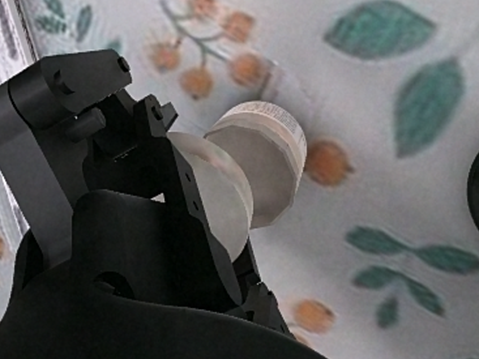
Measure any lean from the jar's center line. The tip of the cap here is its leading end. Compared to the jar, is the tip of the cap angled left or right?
Left.
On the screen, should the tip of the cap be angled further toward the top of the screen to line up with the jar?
No
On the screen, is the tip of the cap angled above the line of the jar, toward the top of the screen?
Yes
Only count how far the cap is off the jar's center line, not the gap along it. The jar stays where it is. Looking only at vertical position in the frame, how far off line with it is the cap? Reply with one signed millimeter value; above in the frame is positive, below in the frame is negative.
+3 mm
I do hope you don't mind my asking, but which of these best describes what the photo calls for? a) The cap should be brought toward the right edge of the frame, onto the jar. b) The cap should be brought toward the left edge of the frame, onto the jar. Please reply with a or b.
a
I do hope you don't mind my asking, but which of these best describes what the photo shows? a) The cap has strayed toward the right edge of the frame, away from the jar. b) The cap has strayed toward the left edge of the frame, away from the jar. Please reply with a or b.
b
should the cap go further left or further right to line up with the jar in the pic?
further right
